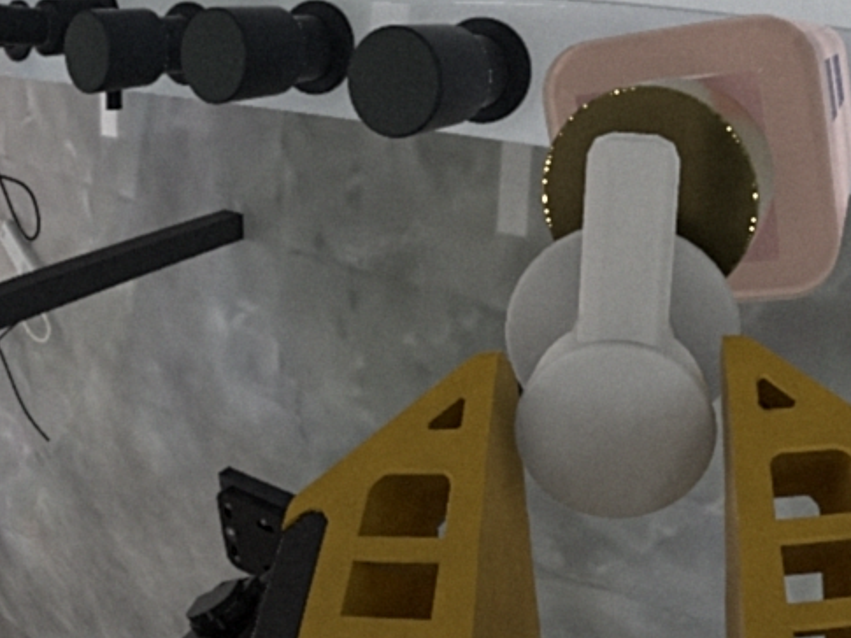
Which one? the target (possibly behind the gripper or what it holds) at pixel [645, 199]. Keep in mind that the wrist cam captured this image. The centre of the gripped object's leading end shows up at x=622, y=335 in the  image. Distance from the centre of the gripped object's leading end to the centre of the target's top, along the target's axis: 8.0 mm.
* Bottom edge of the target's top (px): x=643, y=307
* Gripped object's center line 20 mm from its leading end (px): x=619, y=382
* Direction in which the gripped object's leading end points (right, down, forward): [0.05, -0.23, 0.97]
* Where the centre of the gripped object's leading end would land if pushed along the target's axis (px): x=635, y=320
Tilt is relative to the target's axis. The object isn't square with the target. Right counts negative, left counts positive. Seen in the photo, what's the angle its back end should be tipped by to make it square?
16°
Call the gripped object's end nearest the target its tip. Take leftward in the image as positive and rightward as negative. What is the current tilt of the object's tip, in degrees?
16°
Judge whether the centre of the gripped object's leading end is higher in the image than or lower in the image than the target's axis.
Lower
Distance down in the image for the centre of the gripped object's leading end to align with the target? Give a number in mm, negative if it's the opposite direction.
-23.4
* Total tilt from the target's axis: 16°
